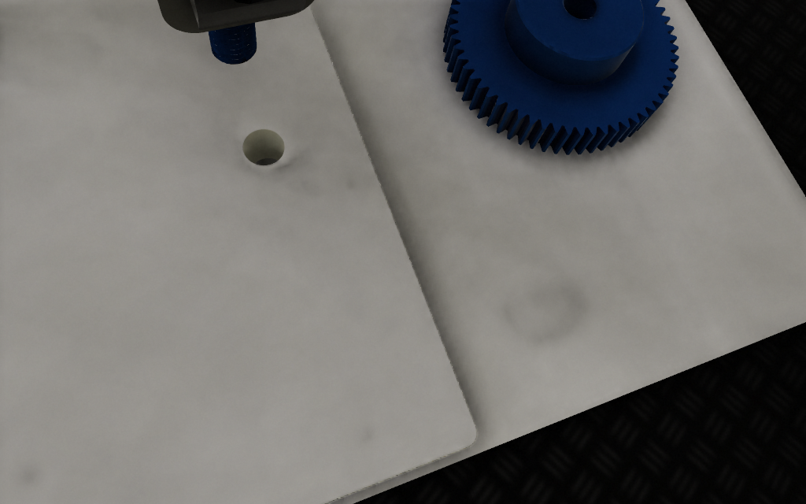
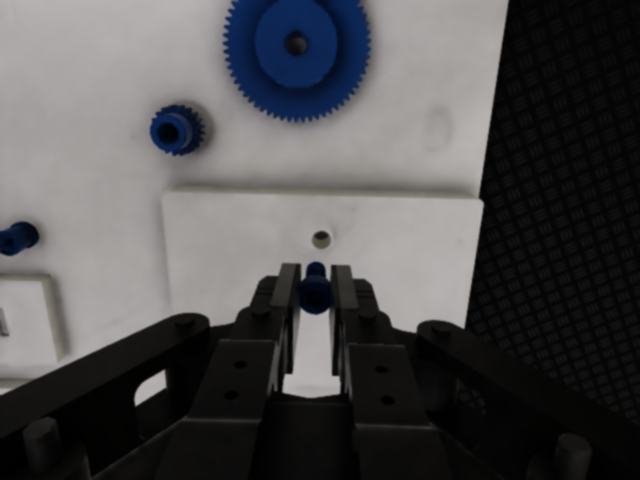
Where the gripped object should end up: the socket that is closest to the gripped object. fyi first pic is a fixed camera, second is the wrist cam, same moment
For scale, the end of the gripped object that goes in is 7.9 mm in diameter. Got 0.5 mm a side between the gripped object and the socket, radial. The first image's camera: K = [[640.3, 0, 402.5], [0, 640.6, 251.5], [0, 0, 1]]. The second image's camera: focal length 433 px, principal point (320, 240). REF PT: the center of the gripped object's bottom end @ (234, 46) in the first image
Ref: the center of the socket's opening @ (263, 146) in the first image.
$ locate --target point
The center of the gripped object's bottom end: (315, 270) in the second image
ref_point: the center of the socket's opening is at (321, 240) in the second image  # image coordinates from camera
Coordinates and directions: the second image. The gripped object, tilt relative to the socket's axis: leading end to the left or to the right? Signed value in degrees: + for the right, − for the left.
0
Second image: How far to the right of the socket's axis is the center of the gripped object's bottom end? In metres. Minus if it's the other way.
-0.0027
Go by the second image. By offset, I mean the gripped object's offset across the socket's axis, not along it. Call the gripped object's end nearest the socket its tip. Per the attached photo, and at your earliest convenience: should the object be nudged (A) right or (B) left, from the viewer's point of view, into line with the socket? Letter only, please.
A
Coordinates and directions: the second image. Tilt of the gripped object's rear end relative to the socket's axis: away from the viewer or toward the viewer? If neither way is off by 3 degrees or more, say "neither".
neither
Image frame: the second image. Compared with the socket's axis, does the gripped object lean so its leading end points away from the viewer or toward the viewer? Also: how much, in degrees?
away, 2 degrees
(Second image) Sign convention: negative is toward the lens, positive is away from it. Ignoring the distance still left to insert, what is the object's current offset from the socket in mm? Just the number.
1.8
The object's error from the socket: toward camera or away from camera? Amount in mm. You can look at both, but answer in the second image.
Away from camera, 1.8 mm.
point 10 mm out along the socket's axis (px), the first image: (259, 122)
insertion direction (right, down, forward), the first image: [-0.12, 0.35, 0.93]
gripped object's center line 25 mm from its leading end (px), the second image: (315, 295)
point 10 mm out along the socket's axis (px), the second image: (321, 247)
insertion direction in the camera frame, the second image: [-0.01, -0.33, 0.94]
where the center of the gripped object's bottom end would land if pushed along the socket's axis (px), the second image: (315, 243)
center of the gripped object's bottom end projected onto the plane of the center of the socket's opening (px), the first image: (252, 139)
